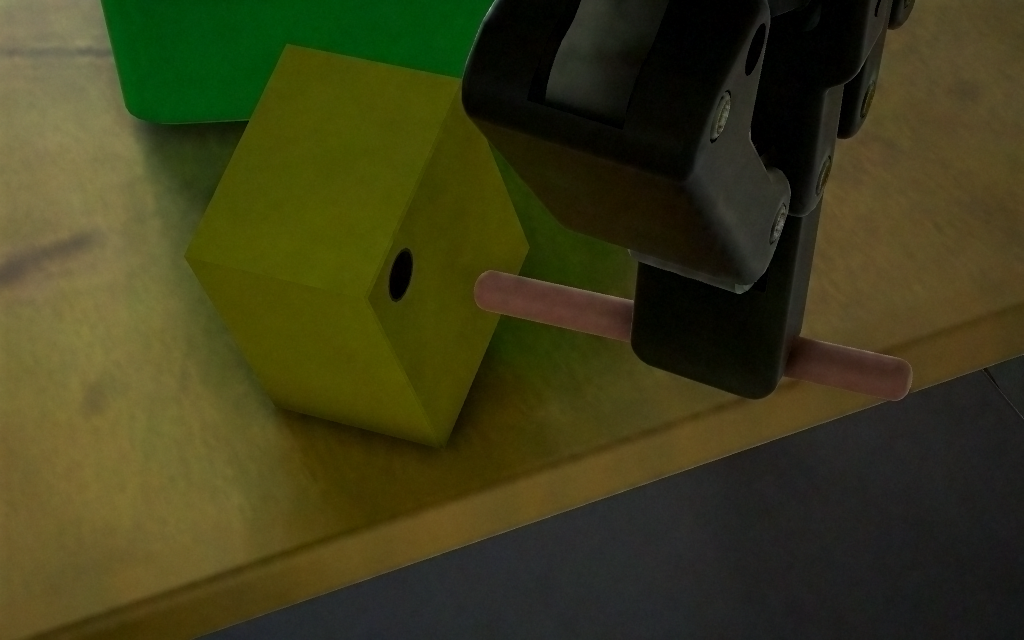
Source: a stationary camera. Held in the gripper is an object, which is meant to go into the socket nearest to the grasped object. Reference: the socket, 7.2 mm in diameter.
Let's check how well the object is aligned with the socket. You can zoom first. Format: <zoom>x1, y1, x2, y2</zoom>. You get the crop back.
<zoom>290, 80, 620, 410</zoom>
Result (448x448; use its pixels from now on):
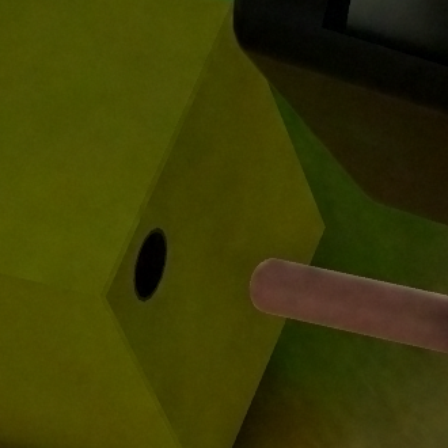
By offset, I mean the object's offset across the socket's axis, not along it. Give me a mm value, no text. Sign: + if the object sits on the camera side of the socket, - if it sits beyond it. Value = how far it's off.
-2
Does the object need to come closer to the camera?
Yes.
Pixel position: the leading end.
[255, 282]
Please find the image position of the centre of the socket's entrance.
[150, 264]
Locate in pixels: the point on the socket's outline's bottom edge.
[142, 297]
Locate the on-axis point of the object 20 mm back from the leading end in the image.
[426, 319]
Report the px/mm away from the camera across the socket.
3.6
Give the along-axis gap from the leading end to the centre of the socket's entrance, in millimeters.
12 mm
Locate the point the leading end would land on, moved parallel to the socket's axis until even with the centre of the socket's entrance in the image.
[158, 259]
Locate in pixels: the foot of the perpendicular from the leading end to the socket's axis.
[247, 287]
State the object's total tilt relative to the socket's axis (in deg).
1°
